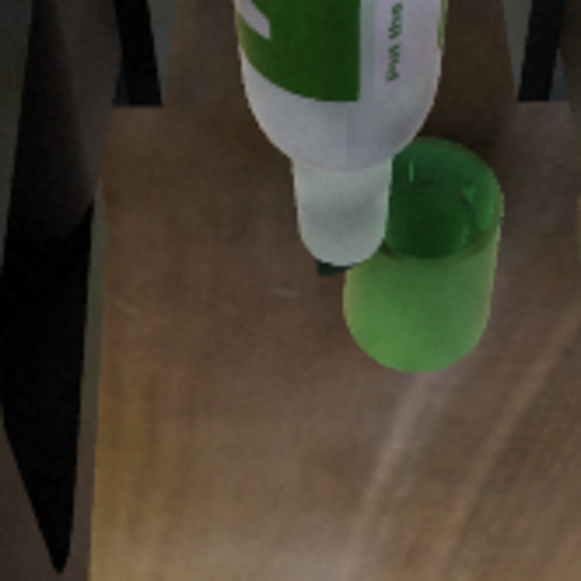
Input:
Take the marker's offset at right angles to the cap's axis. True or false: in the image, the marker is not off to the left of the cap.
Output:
False

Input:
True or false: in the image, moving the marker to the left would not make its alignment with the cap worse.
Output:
False

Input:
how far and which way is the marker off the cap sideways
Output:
9.0 mm left

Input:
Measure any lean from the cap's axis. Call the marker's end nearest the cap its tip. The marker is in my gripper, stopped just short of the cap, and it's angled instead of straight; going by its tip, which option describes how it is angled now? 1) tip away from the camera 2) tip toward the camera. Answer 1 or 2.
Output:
2

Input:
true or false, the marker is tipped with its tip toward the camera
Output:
true

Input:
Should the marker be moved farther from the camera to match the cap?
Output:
Yes

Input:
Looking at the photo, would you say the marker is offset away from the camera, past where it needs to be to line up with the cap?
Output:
No
